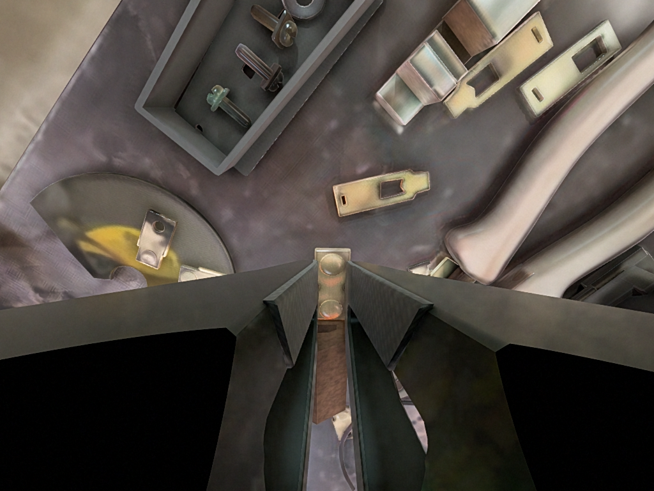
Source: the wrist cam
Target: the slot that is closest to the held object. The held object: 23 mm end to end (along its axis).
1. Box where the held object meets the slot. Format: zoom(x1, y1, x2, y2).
zoom(260, 230, 410, 380)
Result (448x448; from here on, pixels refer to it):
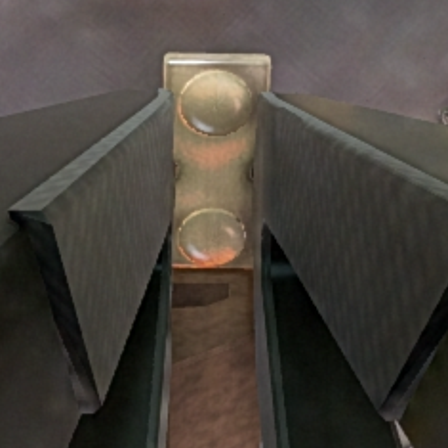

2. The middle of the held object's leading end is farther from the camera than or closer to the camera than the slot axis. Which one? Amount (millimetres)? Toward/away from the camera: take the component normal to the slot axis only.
3 mm farther

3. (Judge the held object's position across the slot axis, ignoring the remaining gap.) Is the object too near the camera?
No

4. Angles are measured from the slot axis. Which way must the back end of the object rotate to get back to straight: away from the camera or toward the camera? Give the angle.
Away from the camera, 4.5°

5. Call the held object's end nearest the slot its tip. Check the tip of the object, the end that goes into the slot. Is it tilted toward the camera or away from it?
Away from it

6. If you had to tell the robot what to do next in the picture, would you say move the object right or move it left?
I'd say move it left.

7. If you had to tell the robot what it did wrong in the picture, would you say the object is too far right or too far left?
I'd say it's too far right.

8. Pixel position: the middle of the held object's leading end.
(210,266)

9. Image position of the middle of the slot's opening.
(172,294)

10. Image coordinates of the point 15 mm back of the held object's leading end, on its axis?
(215,139)

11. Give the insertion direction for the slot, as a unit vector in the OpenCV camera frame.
[-0.01, 0.93, 0.36]

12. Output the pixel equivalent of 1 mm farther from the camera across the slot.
6.4

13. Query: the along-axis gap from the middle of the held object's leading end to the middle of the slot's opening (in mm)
1

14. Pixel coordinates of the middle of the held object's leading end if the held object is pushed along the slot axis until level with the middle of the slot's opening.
(210,274)

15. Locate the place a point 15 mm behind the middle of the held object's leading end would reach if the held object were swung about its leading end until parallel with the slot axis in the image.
(213,133)

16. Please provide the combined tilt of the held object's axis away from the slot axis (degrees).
4.5
